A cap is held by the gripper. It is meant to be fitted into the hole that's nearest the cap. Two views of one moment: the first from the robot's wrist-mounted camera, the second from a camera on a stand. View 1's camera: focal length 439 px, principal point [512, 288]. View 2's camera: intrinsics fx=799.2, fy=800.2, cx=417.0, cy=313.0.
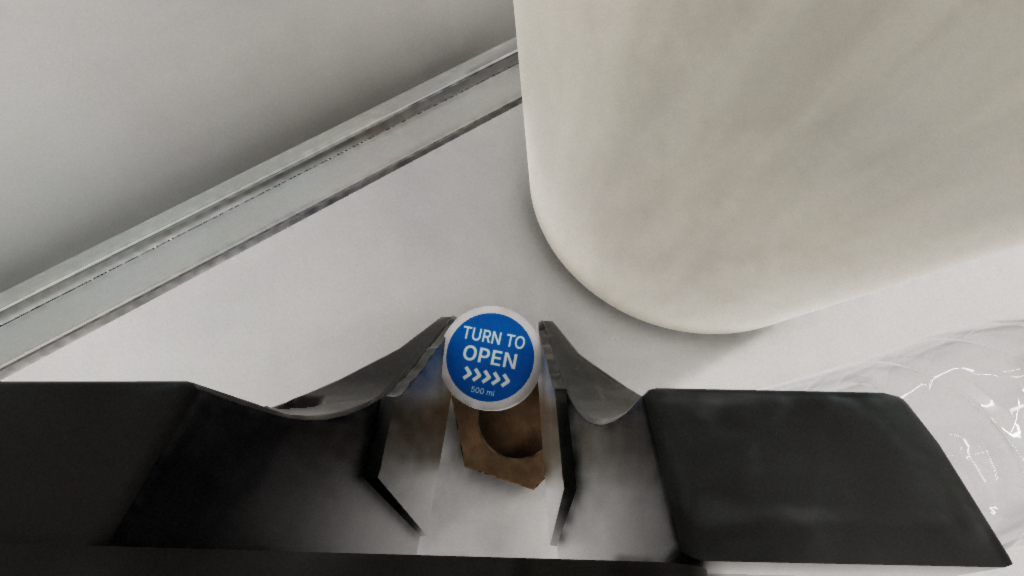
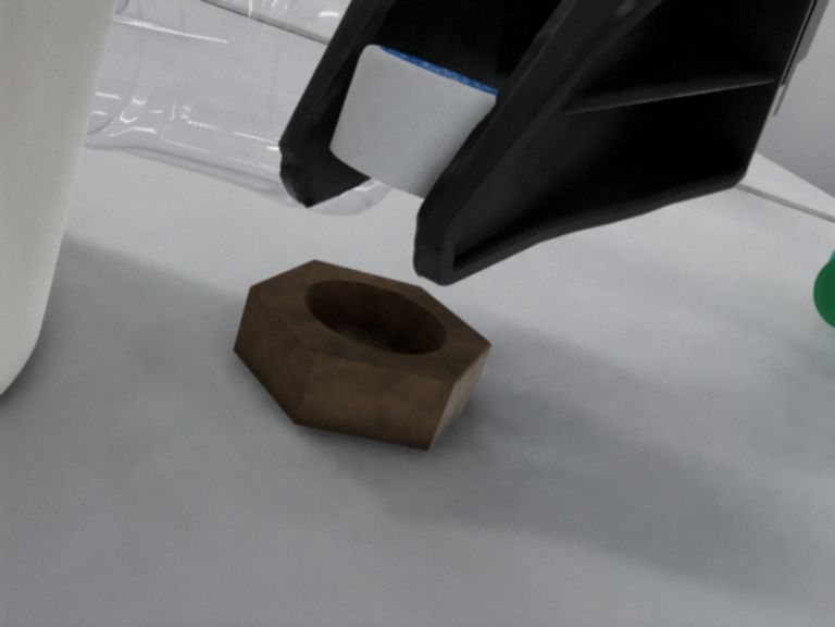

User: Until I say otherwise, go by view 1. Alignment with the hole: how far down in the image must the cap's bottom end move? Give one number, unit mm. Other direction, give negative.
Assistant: 15

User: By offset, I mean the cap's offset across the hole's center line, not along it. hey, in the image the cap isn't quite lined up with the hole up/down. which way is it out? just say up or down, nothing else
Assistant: up

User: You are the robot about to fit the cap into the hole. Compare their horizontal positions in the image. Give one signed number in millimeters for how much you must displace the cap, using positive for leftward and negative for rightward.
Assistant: -7 mm

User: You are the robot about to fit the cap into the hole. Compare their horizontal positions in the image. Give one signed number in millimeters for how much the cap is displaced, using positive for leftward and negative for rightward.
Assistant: +7 mm

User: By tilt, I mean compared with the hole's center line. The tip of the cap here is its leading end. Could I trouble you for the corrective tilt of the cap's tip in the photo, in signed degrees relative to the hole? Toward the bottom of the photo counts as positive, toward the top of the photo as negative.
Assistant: +3°
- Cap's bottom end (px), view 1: [494, 362]
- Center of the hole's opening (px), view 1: [516, 415]
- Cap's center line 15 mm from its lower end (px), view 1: [490, 357]
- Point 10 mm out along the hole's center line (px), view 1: [516, 414]
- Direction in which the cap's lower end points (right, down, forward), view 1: [0.03, 0.26, 0.96]
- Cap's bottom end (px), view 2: [410, 176]
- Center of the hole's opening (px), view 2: [376, 314]
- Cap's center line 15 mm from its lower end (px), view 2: [441, 93]
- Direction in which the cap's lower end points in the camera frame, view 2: [-0.35, 0.88, 0.33]
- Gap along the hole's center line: 34 mm
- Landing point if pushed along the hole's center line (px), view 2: [355, 343]
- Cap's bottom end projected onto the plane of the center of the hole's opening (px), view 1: [499, 375]
